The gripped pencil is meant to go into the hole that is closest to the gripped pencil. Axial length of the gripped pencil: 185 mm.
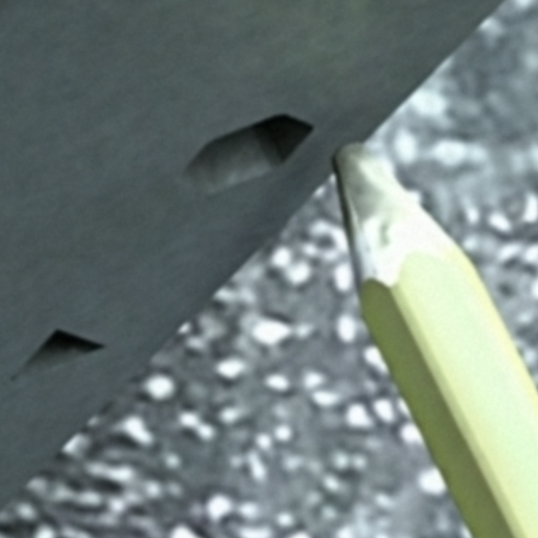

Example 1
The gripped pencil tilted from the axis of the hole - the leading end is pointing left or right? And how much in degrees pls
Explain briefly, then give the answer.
Leading end at [344, 147]
20 mm back along its center line: [471, 399]
If it were straight, that would be at [466, 400]
The difference has a component of 4.6 px right
At about 15.21 px/mm, that's 4.6 / 15.21 = 0.3 mm
Its rear end leans asin(0.3 / 20) = 1° that way, so its leading end points left
So: 1° left
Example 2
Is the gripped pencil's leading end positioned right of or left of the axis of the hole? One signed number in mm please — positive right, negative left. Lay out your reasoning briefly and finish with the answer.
Leading end at [344, 147], hole at [244, 154]
Gap along the axis ≈ 2.4 mm
Pushed straight in, it lands at [330, 118]
Its miss has a component of 93.2 px right
Scale that way ≈ 14.72 px/mm
Offset = 93.2 / 14.72 = 6.3 mm
So: 6.3
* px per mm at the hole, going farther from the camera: 5.4
